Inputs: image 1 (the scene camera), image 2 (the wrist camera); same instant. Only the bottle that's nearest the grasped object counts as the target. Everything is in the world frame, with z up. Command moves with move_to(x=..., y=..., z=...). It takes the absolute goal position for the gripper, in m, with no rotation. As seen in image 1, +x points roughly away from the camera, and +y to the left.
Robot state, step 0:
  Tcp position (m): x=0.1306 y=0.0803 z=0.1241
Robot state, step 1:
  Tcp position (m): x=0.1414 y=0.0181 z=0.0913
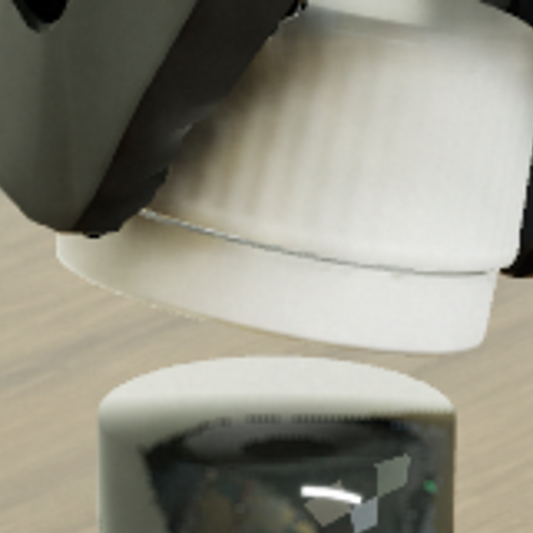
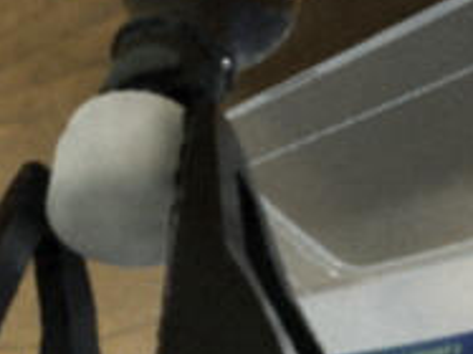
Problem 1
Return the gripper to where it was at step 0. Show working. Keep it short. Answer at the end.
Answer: Now at x=0.1414 y=0.0181 z=0.0913
Move by x=-0.0108 y=0.0622 z=0.0328
x: 0.1414 - 0.0108 = 0.1306
y: 0.0181 + 0.0622 = 0.0803
z: 0.0913 + 0.0328 = 0.1241
Answer: move_to(x=0.1306, y=0.0803, z=0.1241)
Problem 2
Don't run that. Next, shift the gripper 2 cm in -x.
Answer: move_to(x=0.1214, y=0.0181, z=0.0913)
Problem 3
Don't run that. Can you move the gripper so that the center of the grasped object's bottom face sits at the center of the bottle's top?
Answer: move_to(x=0.1421, y=0.0174, z=0.0831)
